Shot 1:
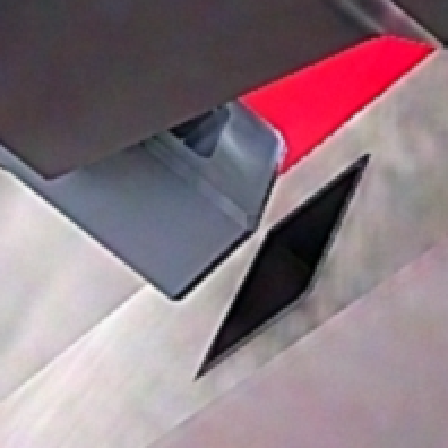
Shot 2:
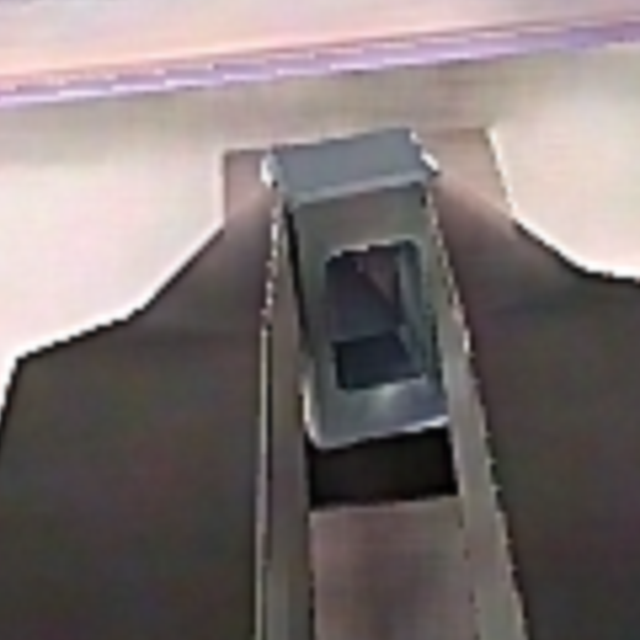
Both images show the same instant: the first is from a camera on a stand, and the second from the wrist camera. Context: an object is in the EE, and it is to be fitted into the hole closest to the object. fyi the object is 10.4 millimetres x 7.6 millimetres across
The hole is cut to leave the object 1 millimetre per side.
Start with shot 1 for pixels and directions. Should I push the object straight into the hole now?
No. Turn the object 9 degrees clockwise, as seen from its tail end. Then slide it straight in.
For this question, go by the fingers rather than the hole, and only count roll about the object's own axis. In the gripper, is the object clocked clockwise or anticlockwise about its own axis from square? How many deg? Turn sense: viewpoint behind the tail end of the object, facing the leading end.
Anticlockwise, 11 degrees
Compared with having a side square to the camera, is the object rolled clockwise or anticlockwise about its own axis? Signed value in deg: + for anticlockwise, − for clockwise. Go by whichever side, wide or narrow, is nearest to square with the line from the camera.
-34
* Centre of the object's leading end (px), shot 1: (238, 220)
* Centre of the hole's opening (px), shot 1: (286, 261)
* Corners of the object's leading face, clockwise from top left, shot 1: (219, 210), (293, 139), (260, 231), (179, 306)
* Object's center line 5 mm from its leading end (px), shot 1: (175, 168)
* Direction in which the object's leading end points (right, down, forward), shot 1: [0.74, 0.64, 0.19]
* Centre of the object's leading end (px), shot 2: (376, 411)
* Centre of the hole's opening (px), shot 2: (377, 457)
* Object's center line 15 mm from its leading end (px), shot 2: (356, 223)
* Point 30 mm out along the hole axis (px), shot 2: (346, 69)
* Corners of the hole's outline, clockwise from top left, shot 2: (288, 427), (454, 410), (472, 488), (294, 507)
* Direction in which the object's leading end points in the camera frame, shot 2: [0.09, 0.86, 0.51]
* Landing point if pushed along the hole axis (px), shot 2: (379, 455)
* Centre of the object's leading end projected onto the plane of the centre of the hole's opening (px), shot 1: (285, 260)
